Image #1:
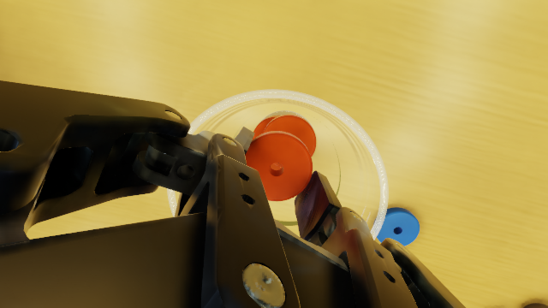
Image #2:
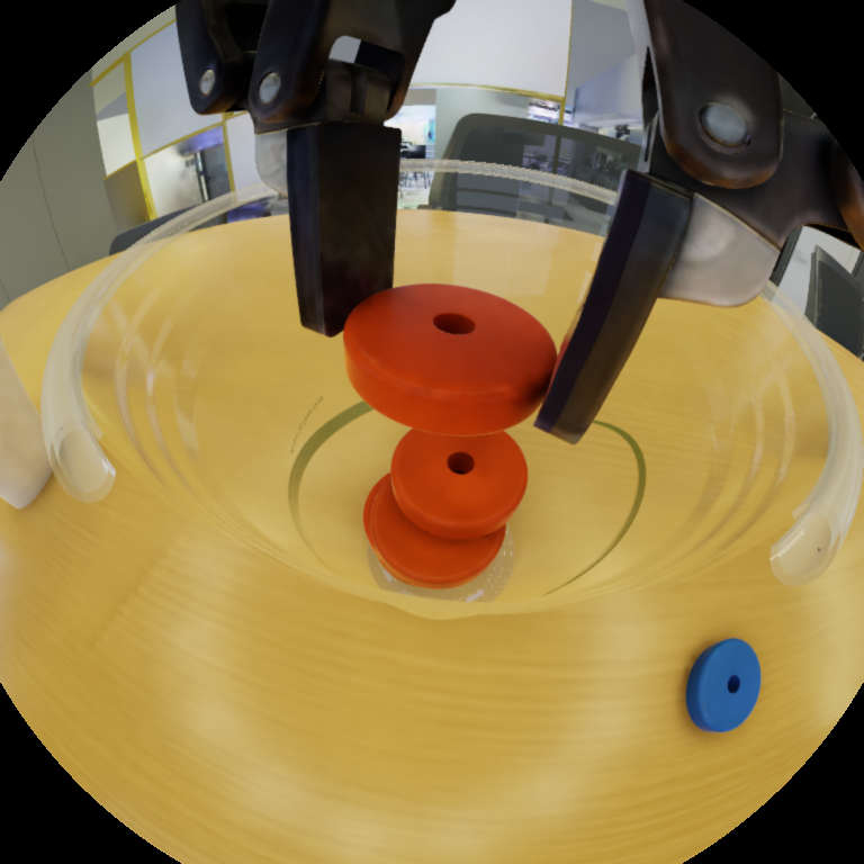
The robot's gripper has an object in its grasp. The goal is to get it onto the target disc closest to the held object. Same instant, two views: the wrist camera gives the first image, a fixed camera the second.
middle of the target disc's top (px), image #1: [288, 143]
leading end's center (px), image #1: [276, 163]
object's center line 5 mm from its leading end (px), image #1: [276, 166]
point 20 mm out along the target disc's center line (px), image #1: [287, 152]
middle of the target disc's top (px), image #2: [460, 462]
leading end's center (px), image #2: [447, 365]
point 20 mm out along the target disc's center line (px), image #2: [468, 410]
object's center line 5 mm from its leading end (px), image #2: [451, 343]
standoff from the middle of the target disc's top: 35 mm
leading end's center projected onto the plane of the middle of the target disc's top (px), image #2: [439, 470]
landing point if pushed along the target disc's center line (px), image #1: [280, 146]
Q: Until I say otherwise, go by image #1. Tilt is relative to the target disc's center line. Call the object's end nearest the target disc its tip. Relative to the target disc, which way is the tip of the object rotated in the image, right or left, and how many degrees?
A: Left, 4 degrees
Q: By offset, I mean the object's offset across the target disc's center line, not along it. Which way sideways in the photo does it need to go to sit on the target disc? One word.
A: right
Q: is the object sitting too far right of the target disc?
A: no
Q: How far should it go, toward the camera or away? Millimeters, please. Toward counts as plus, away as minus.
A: +3 mm
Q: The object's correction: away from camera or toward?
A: Toward the camera.
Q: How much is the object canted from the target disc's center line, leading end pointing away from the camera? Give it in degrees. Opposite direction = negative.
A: 2
